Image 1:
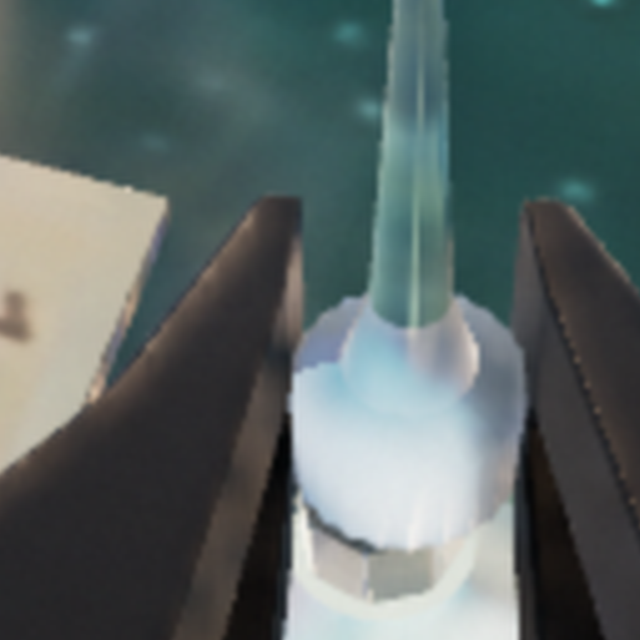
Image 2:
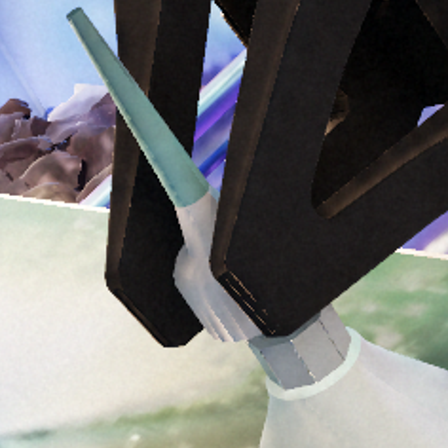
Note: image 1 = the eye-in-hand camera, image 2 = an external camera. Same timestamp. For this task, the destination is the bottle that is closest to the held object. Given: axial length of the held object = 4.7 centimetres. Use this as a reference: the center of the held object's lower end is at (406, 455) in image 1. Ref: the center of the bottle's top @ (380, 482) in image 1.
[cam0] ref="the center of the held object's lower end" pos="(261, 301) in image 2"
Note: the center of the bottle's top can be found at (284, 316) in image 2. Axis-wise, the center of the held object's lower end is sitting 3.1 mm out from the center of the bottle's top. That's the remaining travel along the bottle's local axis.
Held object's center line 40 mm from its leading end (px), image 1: (416, 45)
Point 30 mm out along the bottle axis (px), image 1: (373, 213)
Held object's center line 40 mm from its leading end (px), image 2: (102, 57)
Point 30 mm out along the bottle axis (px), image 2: (173, 138)
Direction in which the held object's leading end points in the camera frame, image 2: [0.48, 0.76, 0.43]
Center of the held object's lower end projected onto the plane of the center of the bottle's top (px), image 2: (272, 319)
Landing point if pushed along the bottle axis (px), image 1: (406, 478)

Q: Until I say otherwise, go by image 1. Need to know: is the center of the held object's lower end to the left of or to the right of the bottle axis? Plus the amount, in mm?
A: Right, 1.9 mm

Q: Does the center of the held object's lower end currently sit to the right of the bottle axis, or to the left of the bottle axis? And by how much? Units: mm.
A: Right, 1.9 mm
